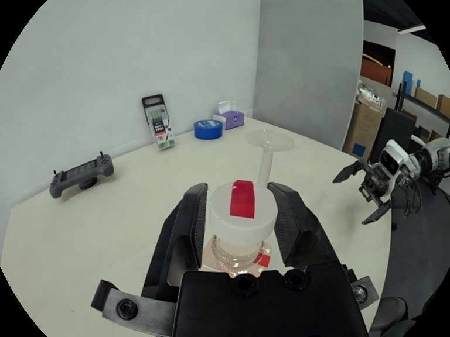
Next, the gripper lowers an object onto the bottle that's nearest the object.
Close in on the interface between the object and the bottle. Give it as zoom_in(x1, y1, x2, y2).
zoom_in(200, 170, 300, 270)
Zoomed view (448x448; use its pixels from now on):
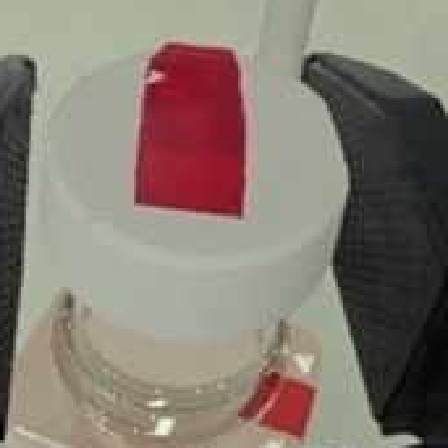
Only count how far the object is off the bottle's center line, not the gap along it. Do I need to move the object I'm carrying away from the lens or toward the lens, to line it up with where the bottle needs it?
I need to move it away from the lens.
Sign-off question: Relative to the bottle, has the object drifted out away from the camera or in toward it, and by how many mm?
In toward the camera, 1.7 mm
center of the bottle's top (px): [178, 295]
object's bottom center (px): [189, 214]
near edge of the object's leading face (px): [169, 342]
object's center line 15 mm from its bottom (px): [201, 135]
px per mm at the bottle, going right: 6.4
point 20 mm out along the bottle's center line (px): [191, 214]
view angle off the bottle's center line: 34°
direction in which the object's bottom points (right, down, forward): [-0.02, 0.83, 0.56]
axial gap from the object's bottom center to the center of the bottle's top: 22.0 mm
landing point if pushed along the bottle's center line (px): [176, 303]
